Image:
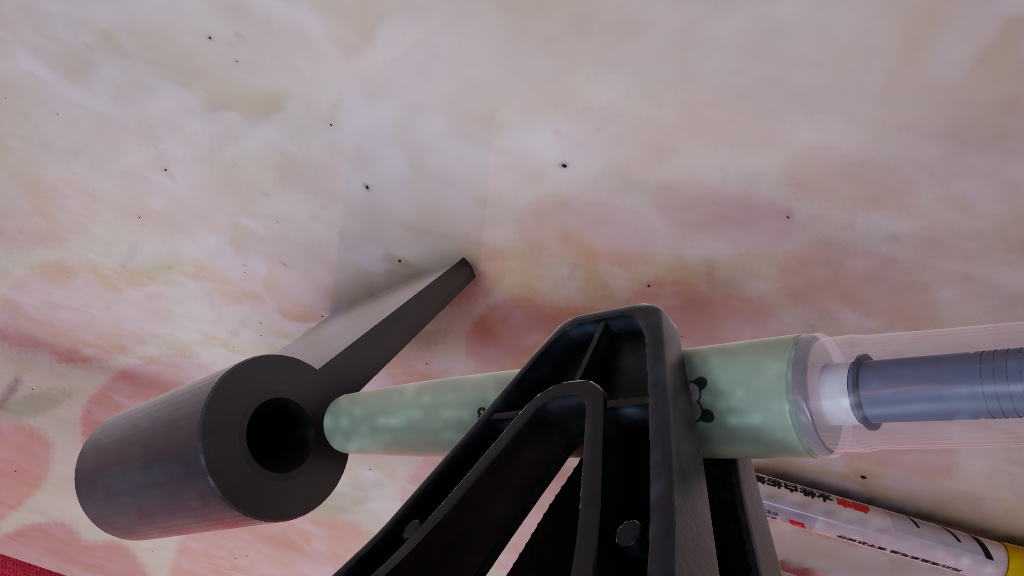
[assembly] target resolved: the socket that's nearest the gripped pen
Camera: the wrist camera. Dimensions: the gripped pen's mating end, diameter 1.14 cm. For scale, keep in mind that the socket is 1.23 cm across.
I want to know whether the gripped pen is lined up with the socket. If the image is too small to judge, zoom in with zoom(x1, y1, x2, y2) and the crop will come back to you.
zoom(200, 246, 530, 576)
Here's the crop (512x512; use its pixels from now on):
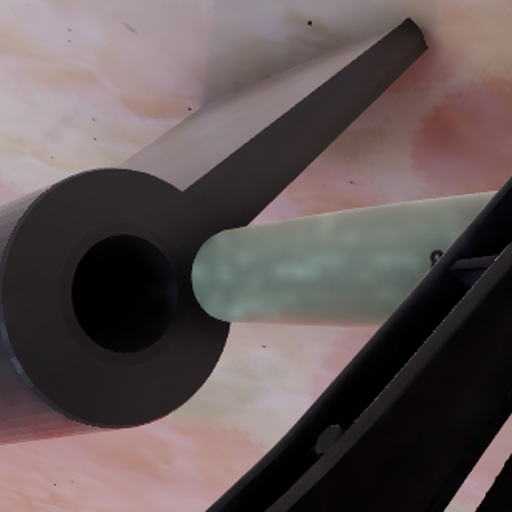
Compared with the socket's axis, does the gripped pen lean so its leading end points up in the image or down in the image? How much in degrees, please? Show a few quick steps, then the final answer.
Leading end at [224, 275]
30 mm back along its center line: [409, 264]
If it were straight, that would be at [413, 225]
The difference has a component of 36.4 px down in the image
At about 10.99 px/mm, that's 36.4 / 10.99 = 3.3 mm
Its back end leans asin(3.3 / 30) = 6° that way, so its leading end points up in the image
Answer: up, 6°
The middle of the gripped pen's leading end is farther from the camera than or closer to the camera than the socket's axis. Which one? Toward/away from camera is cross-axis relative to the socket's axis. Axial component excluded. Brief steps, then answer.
Leading end at [224, 275], socket at [126, 293]
Gap along the axis ≈ 4.0 mm
Pushed straight in, it lands at [203, 281]
Its miss has a component of 77.4 px farther from the camera
Scale that way ≈ 8.15 px/mm
Offset = 77.4 / 8.15 = 9.5 mm
Answer: farther
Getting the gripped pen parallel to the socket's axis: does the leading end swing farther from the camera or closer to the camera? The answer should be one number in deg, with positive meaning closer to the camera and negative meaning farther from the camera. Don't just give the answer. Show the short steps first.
Leading end at [224, 275]
30 mm back along its center line: [409, 264]
If it were straight, that would be at [413, 225]
The difference has a component of 11.5 px closer to the camera
At about 7.79 px/mm, that's 11.5 / 7.79 = 1.5 mm
Its back end leans asin(1.5 / 30) = 3° that way, so its leading end points farther from the camera
Answer: 3
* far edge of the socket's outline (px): [176, 279]
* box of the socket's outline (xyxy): [71, 234, 177, 352]
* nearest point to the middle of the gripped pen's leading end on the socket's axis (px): [147, 287]
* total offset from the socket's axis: 9.5 mm
